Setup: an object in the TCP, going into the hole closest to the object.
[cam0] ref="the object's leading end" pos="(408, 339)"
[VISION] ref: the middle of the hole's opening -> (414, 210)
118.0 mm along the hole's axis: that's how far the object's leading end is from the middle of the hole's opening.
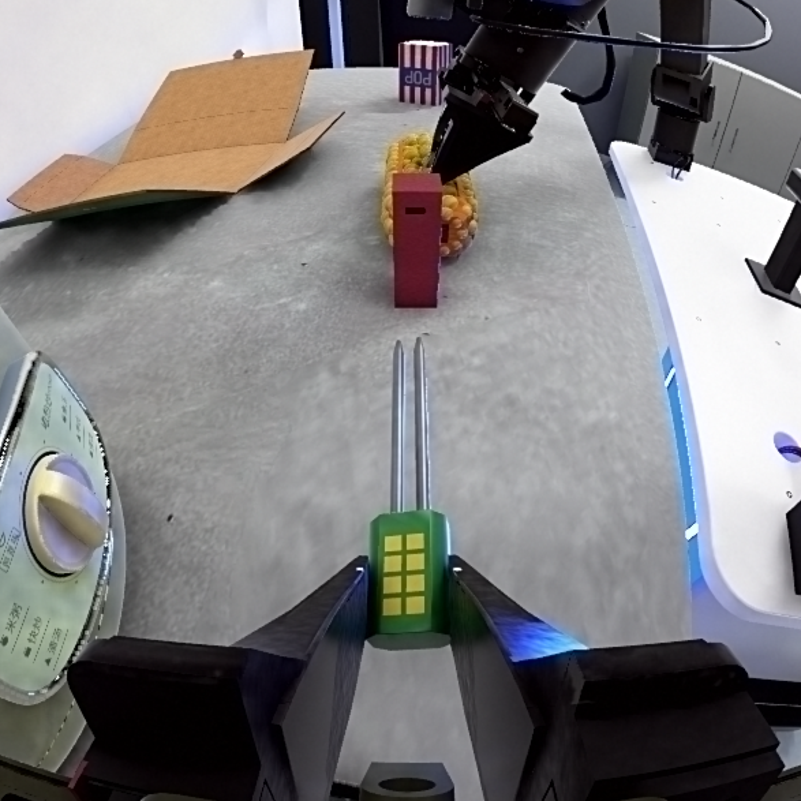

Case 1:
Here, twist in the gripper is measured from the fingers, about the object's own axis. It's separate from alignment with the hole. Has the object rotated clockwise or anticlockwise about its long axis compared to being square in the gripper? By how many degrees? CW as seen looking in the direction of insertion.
12° anticlockwise
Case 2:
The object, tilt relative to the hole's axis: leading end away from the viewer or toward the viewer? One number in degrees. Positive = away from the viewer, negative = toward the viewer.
1
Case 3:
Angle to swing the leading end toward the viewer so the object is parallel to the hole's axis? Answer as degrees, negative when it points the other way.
1
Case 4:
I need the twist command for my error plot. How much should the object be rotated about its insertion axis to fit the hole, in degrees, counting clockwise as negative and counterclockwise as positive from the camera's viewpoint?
-12°
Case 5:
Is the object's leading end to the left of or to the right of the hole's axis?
Left
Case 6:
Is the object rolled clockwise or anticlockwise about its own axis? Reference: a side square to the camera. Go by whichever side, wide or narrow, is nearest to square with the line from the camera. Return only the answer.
Anticlockwise
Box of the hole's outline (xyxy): [403, 207, 425, 214]
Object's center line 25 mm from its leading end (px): (409, 384)
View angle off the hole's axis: 26°
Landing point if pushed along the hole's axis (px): (405, 208)
